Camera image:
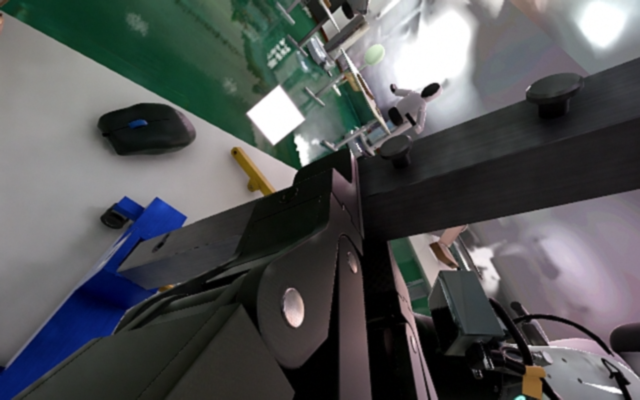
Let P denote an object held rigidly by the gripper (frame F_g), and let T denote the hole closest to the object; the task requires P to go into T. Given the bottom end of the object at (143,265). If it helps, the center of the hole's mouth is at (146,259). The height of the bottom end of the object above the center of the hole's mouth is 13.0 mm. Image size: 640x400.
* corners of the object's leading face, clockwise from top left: (140,241), (168,260), (147,290), (114,271)
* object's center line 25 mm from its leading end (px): (169,258)
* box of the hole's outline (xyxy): [117, 237, 170, 282]
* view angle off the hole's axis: 29 deg
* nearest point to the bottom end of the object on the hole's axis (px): (156,252)
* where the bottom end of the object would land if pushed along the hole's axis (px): (133,273)
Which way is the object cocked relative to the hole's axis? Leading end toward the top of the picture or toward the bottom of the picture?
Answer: up
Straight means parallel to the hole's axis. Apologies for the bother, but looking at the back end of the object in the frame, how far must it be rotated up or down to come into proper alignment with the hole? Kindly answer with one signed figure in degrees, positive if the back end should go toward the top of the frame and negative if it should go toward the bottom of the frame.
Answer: +7°
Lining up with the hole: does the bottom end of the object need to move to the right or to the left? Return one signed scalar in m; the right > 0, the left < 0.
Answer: 0.0022
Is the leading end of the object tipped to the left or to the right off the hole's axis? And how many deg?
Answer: 8 deg left
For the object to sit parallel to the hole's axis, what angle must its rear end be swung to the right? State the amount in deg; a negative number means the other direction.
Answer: -8
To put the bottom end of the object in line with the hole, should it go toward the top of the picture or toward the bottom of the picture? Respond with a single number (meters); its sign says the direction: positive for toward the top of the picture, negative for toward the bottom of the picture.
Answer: 0.0106
